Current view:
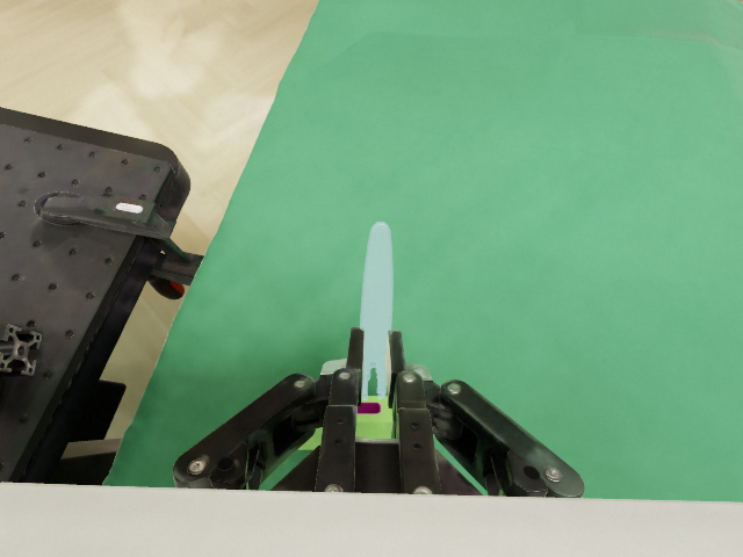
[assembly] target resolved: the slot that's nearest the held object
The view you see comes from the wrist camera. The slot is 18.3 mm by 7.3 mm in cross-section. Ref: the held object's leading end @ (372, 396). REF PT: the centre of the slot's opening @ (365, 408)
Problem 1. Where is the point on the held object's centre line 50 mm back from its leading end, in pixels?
(375, 332)

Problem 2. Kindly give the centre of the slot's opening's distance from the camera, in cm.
25.0 cm

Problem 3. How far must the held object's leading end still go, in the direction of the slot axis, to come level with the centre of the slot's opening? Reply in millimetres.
11.1 mm

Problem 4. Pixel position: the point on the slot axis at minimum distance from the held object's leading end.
(365, 398)

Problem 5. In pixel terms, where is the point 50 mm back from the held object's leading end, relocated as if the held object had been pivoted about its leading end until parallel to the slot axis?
(375, 342)

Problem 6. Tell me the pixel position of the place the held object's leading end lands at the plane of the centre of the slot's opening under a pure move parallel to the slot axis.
(371, 406)

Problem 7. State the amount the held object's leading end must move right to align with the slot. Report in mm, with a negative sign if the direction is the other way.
-4.0

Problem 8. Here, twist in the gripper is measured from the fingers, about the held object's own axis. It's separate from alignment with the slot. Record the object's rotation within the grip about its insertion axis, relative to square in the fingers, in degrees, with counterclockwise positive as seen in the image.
+7°

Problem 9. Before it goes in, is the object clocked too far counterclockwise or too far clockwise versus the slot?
counterclockwise

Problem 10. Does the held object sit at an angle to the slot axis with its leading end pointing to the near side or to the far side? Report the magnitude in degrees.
Near side, 9°

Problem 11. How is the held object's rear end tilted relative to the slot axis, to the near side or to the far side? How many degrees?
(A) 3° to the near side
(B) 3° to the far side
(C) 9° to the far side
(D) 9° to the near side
C

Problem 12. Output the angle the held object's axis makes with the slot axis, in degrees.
9°
